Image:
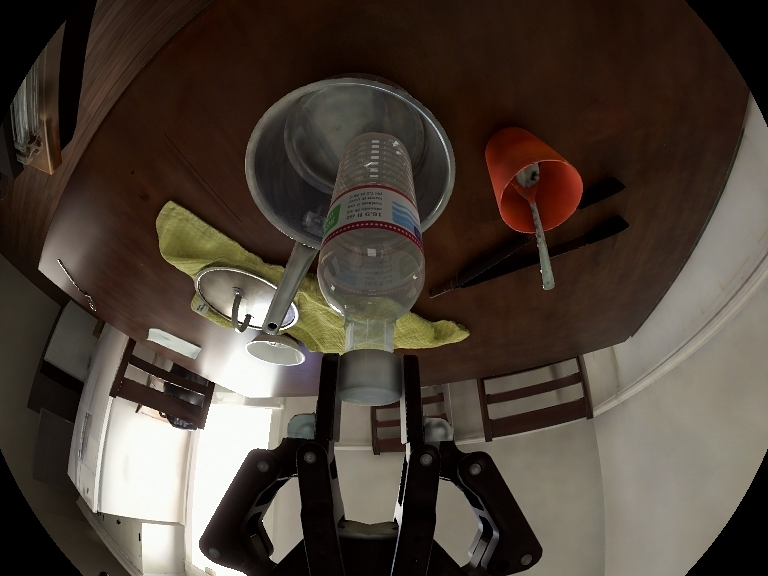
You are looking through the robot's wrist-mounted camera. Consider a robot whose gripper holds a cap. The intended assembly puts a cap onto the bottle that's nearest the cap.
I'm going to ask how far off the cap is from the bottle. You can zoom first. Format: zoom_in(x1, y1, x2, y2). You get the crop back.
zoom_in(300, 290, 420, 410)
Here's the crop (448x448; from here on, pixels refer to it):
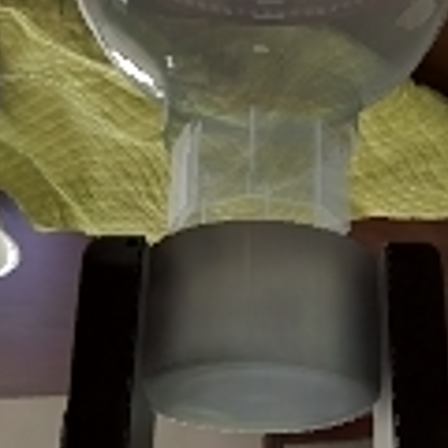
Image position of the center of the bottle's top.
(257, 231)
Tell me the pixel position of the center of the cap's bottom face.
(259, 274)
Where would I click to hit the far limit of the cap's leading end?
(258, 320)
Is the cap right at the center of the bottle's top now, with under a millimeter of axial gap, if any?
No
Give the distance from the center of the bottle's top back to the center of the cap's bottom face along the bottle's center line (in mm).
9.6 mm
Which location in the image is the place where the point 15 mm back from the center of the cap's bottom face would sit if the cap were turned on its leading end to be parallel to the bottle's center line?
(256, 390)
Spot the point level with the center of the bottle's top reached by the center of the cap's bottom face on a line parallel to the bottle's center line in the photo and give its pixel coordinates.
(260, 204)
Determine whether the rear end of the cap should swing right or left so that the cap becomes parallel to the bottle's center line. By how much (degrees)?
0 degrees
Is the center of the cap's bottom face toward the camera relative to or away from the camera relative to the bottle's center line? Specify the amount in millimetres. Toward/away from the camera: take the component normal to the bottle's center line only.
Toward, 9.0 mm
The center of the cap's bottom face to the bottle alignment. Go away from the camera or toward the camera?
Away
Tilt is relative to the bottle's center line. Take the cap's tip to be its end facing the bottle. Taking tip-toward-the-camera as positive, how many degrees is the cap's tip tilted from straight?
-5 degrees
